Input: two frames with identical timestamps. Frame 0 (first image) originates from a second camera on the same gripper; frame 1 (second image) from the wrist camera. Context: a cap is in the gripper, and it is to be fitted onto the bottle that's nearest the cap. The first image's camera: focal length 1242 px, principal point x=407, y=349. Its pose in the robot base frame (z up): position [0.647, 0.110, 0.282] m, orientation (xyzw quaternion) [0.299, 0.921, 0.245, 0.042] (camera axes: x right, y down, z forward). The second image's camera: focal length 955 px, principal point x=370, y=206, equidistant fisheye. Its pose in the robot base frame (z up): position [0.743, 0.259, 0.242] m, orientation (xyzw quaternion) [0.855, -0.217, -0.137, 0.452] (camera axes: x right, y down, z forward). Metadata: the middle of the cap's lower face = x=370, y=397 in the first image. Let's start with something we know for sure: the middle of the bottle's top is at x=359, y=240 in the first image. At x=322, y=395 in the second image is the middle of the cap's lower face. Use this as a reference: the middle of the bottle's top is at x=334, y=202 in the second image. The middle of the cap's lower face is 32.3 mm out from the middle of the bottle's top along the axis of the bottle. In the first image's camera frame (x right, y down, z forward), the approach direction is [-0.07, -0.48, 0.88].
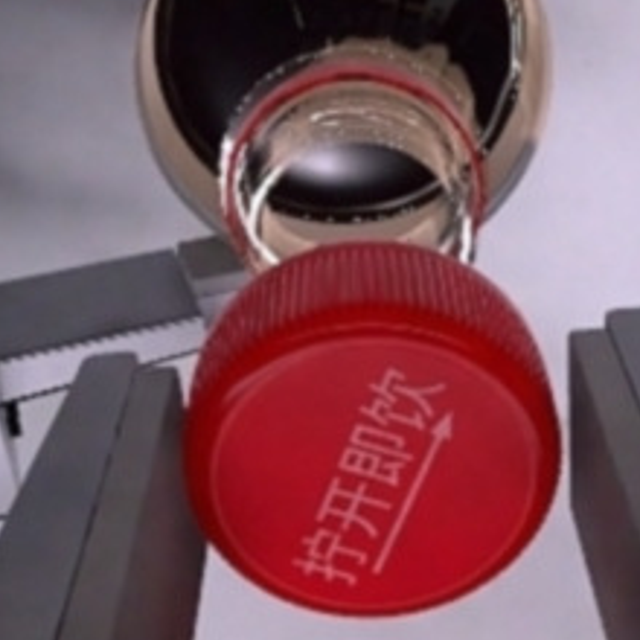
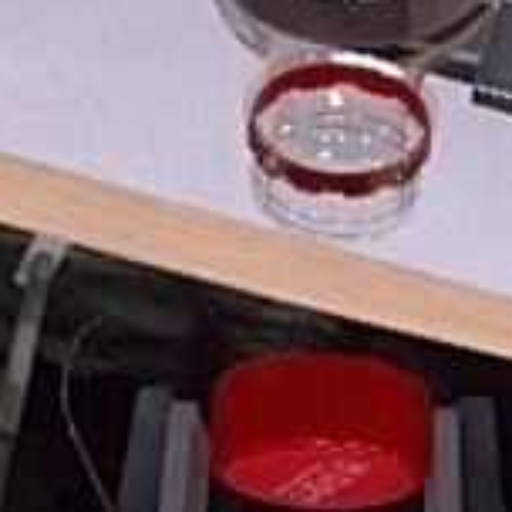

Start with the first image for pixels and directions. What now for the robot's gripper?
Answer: It's lined up and straight, so slide it straight on.
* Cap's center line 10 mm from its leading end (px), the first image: x=373, y=463
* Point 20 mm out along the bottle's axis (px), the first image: x=366, y=325
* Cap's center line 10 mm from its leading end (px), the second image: x=319, y=464
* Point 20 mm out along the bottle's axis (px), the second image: x=326, y=318
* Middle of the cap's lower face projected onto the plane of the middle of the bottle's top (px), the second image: x=335, y=201
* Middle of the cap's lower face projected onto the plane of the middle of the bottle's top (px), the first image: x=357, y=244
